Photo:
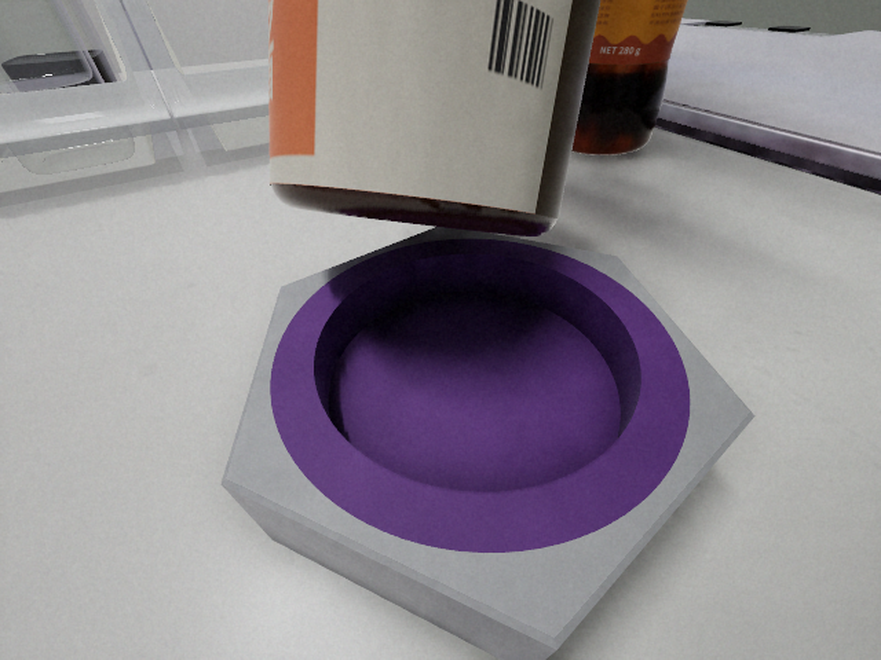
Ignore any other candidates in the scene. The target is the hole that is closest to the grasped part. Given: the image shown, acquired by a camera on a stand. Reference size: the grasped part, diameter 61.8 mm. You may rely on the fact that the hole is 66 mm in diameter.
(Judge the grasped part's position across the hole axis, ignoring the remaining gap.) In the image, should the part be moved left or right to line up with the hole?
Right

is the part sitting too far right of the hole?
no

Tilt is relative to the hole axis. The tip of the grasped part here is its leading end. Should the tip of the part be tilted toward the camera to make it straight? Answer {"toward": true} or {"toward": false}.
{"toward": false}

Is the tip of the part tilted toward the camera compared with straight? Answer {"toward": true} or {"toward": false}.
{"toward": true}

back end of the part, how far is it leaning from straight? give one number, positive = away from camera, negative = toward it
+27°

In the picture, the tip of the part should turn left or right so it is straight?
right

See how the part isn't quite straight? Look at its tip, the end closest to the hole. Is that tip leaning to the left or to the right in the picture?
Left

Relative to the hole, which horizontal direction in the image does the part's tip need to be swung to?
Right

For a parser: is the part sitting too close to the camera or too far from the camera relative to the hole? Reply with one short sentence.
It is too far from the camera.

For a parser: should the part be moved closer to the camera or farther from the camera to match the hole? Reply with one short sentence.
It should be moved closer to the camera.
